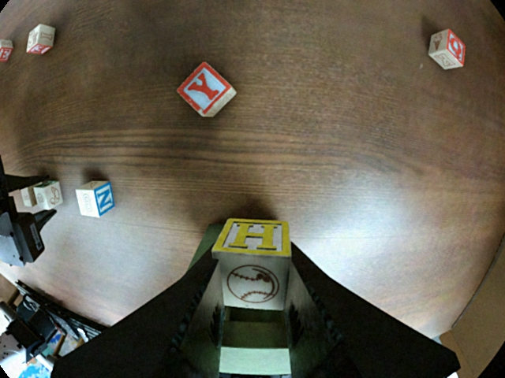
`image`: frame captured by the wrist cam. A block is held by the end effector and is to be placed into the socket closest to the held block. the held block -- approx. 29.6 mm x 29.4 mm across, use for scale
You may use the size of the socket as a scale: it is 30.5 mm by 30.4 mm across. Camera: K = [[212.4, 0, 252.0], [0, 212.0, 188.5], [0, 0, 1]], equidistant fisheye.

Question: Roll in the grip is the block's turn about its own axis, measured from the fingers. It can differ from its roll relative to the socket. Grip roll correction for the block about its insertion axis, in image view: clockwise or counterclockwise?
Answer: counterclockwise
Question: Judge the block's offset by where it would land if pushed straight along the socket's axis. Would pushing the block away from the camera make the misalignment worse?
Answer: No
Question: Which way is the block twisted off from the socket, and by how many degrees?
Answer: Clockwise, 5°
